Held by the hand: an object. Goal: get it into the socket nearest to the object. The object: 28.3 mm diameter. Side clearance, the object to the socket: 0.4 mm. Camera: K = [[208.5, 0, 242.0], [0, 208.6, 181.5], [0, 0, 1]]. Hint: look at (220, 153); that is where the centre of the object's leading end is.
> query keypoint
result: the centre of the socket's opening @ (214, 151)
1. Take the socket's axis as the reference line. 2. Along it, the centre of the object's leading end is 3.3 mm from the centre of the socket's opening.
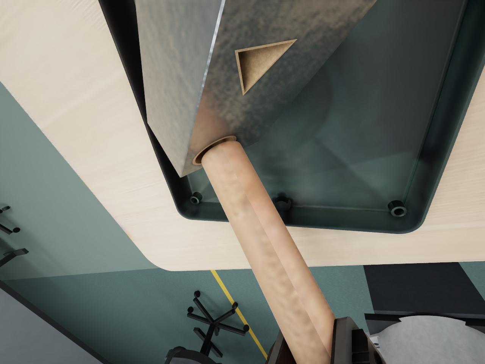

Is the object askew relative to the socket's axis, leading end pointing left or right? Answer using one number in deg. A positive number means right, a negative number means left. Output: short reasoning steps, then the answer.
Leading end at (220, 153)
50 mm back along its center line: (256, 222)
If it were straight, that would be at (262, 218)
The difference has a component of 6.7 px left
At about 1.63 px/mm, that's 6.7 / 1.63 = 4.1 mm
Its tail end leans asin(4.1 / 50) = 5° that way, so its leading end points right
So: 5
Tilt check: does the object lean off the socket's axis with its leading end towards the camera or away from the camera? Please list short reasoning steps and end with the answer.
If it were straight, the object would be seen about 75° from end-on
It's seen about 66° from end-on
Its tail end leans 75 - 66 = 9° towards the camera, so its leading end points away from the camera
So: Away
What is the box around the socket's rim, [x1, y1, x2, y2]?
[195, 137, 233, 163]
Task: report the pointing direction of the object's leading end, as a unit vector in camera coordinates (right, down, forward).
[-0.45, -0.86, 0.25]
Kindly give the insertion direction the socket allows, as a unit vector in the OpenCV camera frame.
[-0.53, -0.84, 0.10]
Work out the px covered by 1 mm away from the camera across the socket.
0.4
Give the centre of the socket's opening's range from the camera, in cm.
13.9 cm
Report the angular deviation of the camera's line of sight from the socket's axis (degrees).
73 degrees
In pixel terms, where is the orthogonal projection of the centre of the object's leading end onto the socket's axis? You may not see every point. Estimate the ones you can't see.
(217, 155)
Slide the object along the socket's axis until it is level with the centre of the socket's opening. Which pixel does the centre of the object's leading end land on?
(218, 149)
